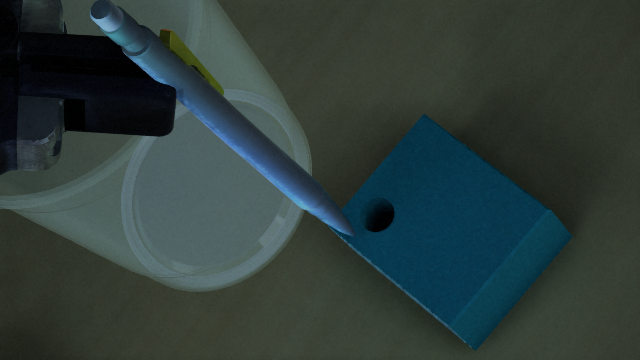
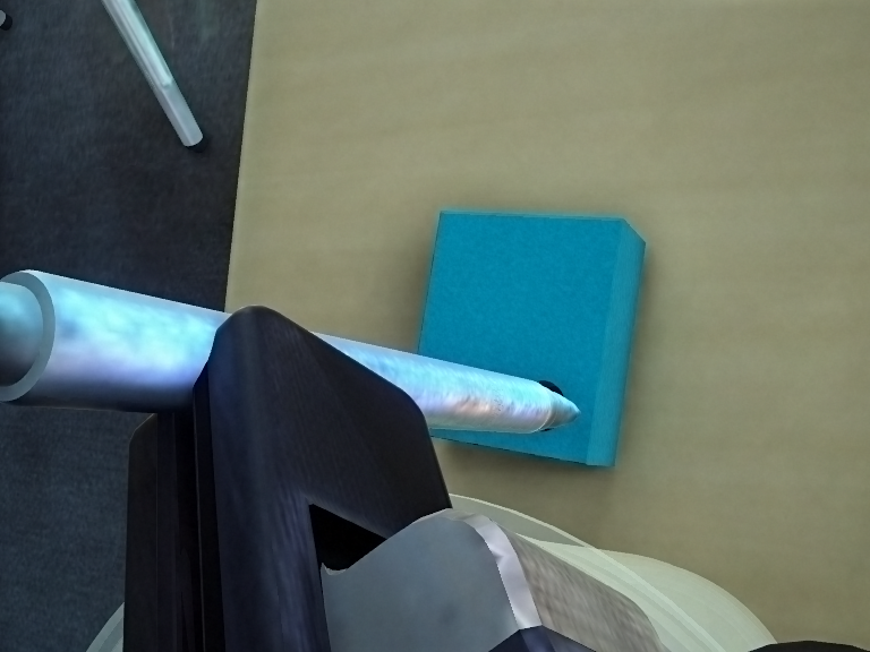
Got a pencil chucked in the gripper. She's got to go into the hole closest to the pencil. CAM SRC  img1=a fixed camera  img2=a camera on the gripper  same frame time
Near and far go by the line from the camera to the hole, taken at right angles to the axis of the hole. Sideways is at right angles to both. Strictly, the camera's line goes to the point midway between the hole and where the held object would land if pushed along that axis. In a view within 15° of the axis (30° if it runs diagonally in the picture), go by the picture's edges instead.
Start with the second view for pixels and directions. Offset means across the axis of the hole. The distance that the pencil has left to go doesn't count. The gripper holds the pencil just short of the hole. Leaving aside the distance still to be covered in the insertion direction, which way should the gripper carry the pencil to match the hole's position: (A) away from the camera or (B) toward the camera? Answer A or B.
A
